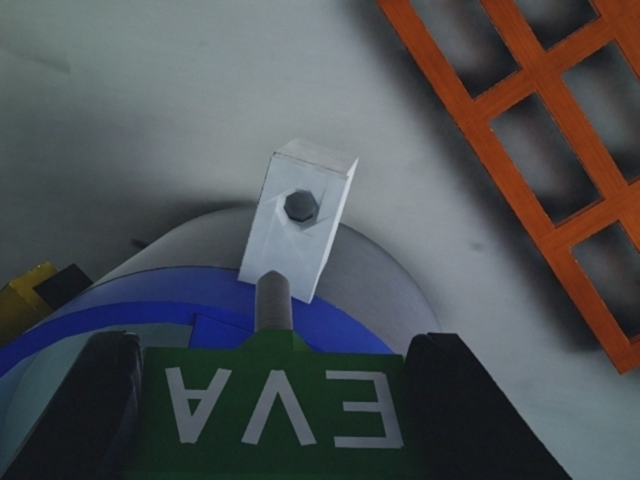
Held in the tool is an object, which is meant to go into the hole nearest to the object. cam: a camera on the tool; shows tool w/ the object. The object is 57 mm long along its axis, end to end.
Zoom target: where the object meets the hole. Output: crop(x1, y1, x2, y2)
crop(160, 170, 440, 450)
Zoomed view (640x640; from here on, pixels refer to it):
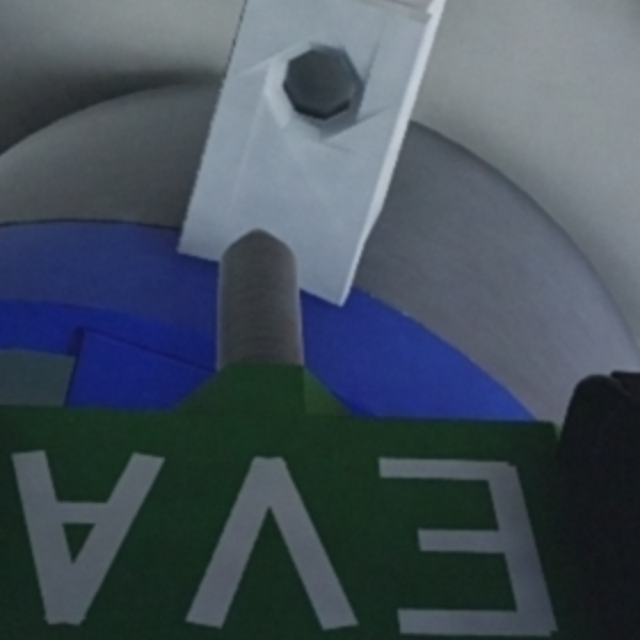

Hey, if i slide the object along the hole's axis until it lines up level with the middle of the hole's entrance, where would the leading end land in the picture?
(329, 136)

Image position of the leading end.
(257, 239)

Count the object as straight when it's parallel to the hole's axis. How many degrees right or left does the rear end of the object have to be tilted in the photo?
12° left.

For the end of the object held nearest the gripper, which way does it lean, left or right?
right

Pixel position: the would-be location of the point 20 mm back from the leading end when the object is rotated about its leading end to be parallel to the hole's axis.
(197, 326)

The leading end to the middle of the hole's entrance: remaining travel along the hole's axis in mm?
35 mm

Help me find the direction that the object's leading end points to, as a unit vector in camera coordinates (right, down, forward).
[-0.07, -0.42, 0.91]

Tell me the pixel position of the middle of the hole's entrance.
(312, 91)

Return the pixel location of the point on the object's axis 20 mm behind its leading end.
(260, 375)

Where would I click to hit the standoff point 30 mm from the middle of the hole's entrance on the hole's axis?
(249, 167)

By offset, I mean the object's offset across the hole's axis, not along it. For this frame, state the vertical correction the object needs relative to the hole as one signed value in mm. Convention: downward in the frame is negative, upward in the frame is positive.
+4 mm

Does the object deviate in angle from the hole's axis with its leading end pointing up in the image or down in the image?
Up

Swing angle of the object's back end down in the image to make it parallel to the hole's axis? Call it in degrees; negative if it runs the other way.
-10
